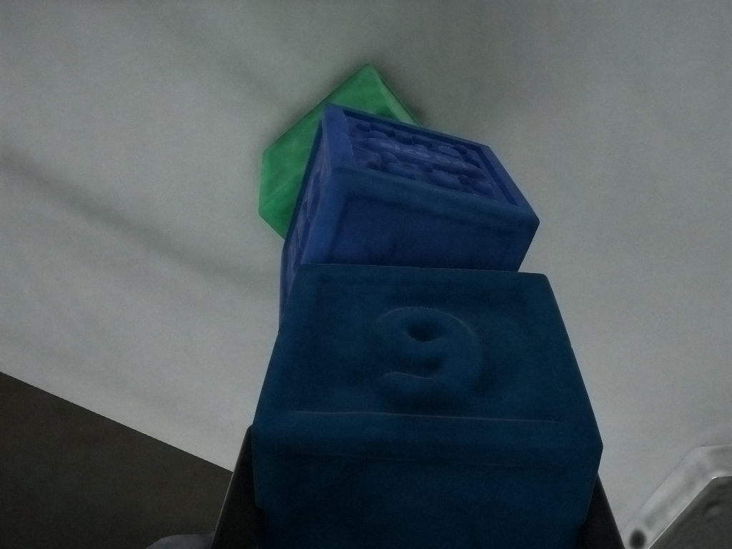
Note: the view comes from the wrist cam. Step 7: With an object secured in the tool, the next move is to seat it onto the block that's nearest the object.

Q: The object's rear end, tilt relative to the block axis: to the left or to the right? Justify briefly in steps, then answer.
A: Leading end at (414, 364)
50 mm back along its center line: (416, 537)
If it were straight, that would be at (455, 538)
The difference has a component of 37.3 px to the left
At about 5.66 px/mm, that's 37.3 / 5.66 = 6.6 mm
Its rear end leans asin(6.6 / 50) = 8° that way, so its leading end points to the right
=> Left
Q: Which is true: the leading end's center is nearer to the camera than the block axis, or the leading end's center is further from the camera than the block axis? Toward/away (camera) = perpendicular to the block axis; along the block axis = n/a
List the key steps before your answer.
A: Leading end at (414, 364), block at (405, 289)
Gap along the axis ≈ 19.1 mm
Pushed straight on, it lands at (403, 319)
Its miss has a component of 28.4 px further from the camera
Scale that way ≈ 3.22 px/mm
Offset = 28.4 / 3.22 = 8.8 mm
=> Further
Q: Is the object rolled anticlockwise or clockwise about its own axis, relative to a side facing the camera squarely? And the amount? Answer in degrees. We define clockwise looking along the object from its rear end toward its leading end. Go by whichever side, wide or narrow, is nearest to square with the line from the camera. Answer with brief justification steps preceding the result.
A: Across its leading end, its midline runs from (299, 358) to (530, 370)
Square to the camera, that would run from (299, 364) to (531, 363)
So it's rolled about 4° clockwise
=> 4° clockwise
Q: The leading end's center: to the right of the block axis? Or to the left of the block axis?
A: Left
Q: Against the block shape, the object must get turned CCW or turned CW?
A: CW
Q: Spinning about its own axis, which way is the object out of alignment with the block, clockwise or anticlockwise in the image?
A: It's out anticlockwise.
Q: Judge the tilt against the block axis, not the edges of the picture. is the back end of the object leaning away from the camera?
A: no
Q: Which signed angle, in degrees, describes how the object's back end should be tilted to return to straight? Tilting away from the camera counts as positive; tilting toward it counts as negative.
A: +2°
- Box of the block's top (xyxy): [276, 166, 544, 388]
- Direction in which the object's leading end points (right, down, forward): [0.05, -0.50, 0.87]
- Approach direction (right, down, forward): [-0.09, -0.51, 0.86]
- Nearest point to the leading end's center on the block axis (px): (417, 332)
